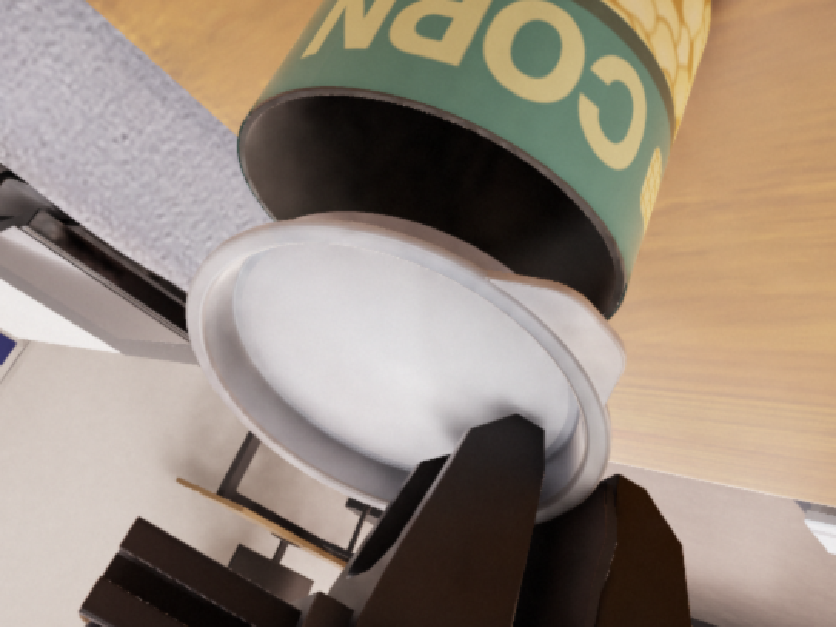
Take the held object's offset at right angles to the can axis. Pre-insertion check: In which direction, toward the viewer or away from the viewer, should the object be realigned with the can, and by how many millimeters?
Toward the viewer, 8.0 mm

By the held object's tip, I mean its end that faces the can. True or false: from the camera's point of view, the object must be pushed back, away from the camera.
False

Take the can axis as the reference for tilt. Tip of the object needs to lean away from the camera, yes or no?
No

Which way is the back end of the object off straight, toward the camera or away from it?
Toward the camera, by 19°.

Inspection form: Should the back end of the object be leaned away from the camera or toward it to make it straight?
The back end should be leaned 19° away from the camera.

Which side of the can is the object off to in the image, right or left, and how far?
Right, 5.5 mm

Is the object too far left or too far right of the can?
right

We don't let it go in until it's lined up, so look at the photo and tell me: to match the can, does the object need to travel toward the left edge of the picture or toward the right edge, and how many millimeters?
Toward the left edge, 5.5 mm
